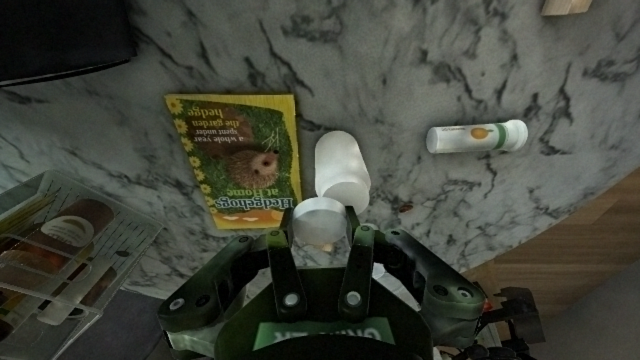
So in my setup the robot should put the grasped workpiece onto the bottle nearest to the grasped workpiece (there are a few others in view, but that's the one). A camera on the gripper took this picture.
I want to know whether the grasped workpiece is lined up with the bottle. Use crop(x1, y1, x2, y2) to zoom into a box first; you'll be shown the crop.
crop(240, 160, 420, 340)
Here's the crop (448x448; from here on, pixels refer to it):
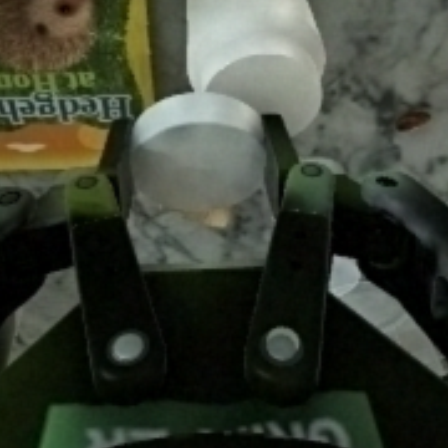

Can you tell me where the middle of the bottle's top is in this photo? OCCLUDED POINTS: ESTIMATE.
(262, 102)

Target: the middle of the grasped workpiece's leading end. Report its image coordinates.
(198, 140)

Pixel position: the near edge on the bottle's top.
(259, 53)

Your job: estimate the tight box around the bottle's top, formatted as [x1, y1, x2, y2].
[202, 53, 322, 144]

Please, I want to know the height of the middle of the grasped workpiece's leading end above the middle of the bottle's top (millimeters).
5.0

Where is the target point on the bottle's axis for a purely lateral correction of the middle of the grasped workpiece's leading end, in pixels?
(264, 112)

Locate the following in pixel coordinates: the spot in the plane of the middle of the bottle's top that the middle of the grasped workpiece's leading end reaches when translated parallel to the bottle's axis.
(198, 130)

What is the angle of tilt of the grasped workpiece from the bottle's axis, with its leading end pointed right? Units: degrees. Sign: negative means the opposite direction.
-0.3

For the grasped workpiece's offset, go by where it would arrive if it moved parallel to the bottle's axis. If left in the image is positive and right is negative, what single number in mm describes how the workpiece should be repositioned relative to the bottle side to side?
-23.1 mm

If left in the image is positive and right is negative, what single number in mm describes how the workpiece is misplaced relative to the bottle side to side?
+23.1 mm

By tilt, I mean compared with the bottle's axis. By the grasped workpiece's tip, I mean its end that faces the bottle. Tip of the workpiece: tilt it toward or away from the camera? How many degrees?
Away, 4.0°

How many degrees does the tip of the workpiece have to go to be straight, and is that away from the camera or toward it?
4.0°, away from the camera

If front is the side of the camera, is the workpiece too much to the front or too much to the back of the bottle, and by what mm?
Too much to the back, 10.6 mm.

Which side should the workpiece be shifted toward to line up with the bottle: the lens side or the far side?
the lens side
